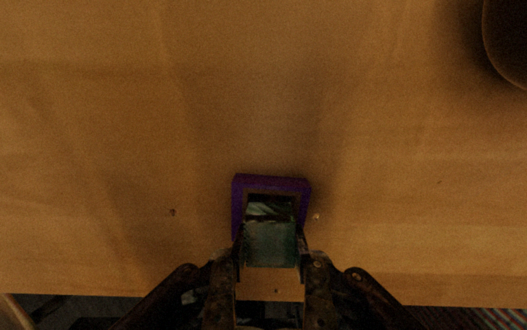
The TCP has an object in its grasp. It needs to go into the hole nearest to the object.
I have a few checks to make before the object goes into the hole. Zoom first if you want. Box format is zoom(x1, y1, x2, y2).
zoom(210, 160, 320, 270)
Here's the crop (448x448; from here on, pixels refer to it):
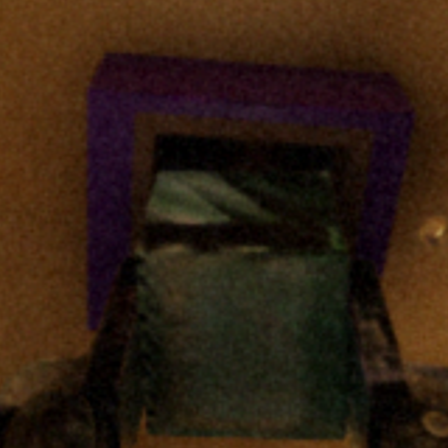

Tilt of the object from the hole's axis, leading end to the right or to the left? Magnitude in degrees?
right, 1°

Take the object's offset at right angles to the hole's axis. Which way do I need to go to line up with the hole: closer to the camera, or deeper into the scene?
Closer to the camera.

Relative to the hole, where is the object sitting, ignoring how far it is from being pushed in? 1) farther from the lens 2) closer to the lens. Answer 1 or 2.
1

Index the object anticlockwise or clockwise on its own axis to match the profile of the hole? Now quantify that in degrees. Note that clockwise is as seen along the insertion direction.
clockwise, 6°

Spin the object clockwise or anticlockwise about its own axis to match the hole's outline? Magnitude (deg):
clockwise, 6°

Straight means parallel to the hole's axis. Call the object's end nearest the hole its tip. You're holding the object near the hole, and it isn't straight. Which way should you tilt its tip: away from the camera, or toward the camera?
toward

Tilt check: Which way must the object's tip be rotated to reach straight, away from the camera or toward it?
The tip must be rotated 7° toward the camera.
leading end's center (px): (245, 252)
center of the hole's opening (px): (245, 227)
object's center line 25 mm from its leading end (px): (245, 332)
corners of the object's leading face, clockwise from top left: (158, 169), (332, 170), (329, 330), (165, 327)
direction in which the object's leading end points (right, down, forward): [0.05, -0.23, 0.97]
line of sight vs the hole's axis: 39°
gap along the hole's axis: 5.1 mm
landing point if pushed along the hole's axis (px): (245, 236)
